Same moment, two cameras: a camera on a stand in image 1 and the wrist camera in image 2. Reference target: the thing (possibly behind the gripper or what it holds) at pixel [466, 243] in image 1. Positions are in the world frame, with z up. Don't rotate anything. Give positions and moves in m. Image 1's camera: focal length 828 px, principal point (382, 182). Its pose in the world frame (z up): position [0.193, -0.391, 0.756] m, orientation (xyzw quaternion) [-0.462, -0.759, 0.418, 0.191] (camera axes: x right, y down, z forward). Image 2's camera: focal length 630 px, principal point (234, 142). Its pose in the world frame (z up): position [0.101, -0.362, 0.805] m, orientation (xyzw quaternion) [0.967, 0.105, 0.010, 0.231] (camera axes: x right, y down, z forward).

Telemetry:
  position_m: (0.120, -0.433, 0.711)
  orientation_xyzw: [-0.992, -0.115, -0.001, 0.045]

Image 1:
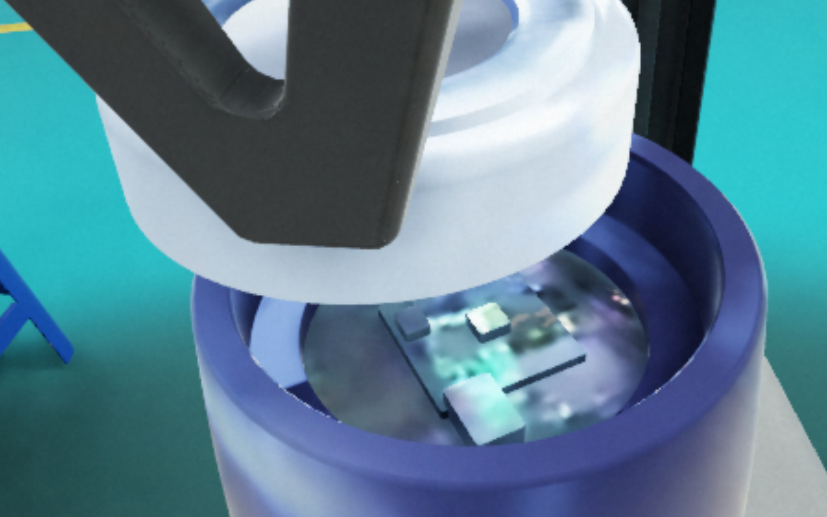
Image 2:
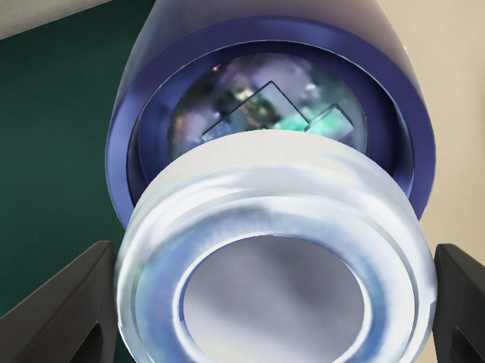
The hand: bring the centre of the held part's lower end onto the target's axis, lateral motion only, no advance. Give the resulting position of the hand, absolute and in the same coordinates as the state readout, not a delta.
(0.117, -0.423, 0.711)
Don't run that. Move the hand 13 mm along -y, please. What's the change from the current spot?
(0.000, -0.013, 0.000)
